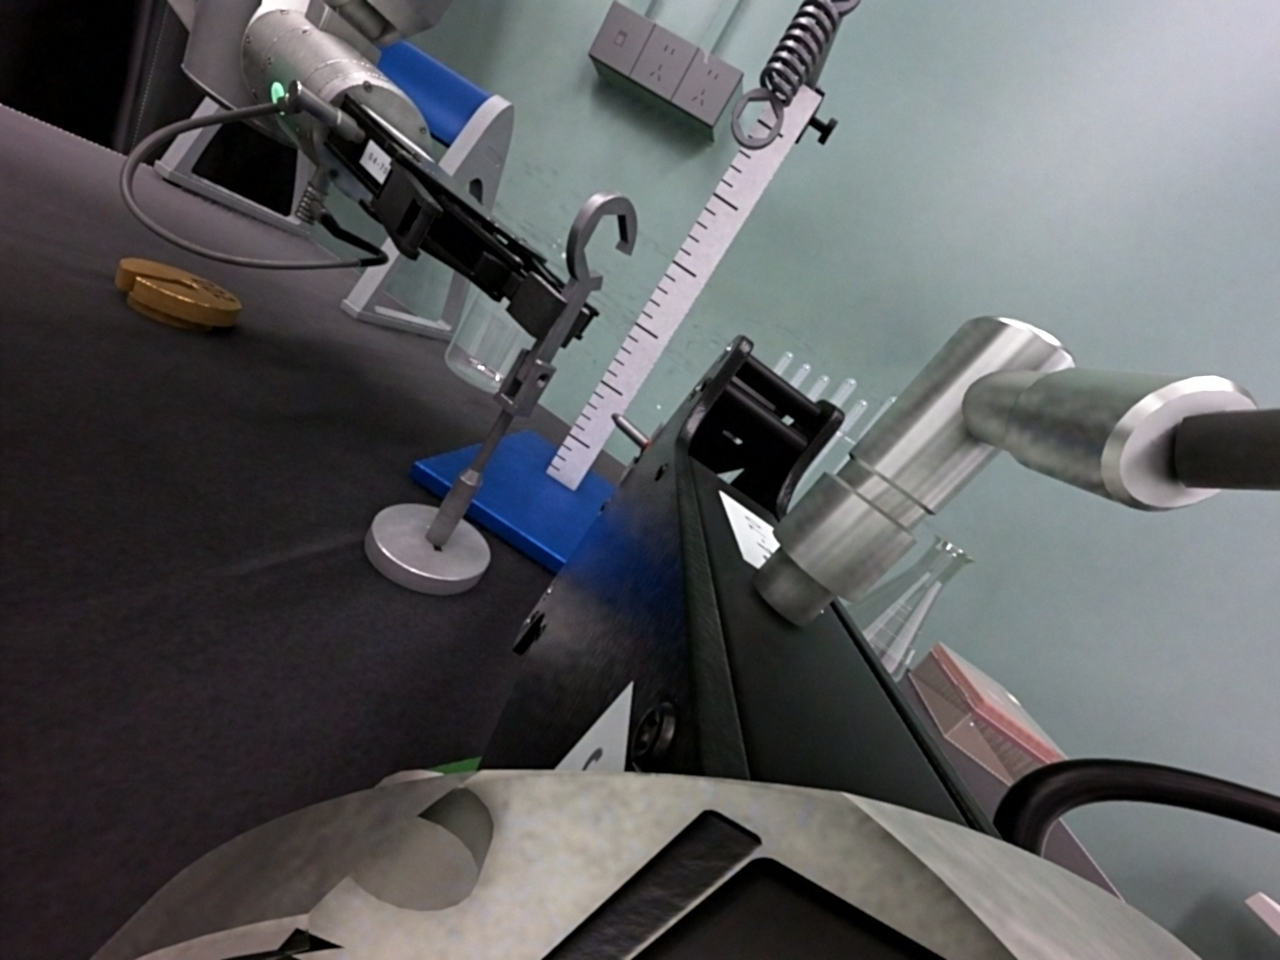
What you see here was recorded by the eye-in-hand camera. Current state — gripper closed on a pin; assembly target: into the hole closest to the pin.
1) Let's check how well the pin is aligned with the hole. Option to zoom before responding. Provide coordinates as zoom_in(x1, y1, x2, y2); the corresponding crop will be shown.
zoom_in(520, 290, 690, 460)
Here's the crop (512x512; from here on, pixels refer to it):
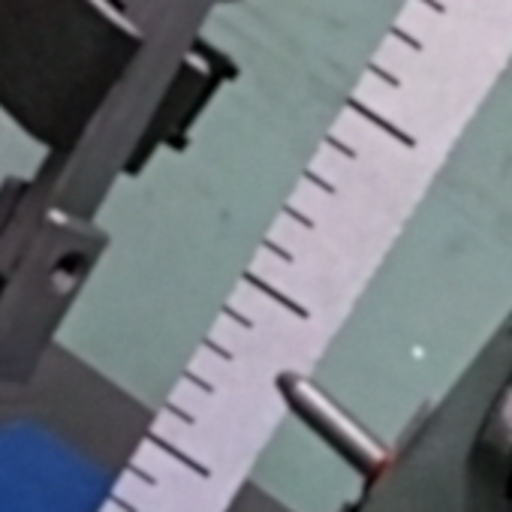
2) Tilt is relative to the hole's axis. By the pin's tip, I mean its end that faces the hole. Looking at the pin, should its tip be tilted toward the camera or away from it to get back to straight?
toward
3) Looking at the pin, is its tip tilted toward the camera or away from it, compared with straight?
away
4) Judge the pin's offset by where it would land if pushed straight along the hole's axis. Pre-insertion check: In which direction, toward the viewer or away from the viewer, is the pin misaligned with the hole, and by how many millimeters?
Toward the viewer, 1.6 mm
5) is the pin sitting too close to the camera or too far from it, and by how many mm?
too close to the camera, 1.6 mm
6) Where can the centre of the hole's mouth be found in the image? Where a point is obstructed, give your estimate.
[66, 271]
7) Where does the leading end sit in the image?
[281, 376]
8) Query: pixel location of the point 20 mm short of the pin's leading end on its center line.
[380, 467]
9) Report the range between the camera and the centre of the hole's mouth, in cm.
19.4 cm
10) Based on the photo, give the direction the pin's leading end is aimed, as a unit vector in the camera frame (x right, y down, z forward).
[-0.65, -0.63, 0.42]
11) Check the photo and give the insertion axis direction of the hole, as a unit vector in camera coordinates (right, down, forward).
[-0.73, -0.62, 0.29]
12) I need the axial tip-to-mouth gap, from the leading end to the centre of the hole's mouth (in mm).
36.7 mm
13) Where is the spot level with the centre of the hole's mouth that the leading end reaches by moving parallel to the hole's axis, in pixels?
[94, 225]
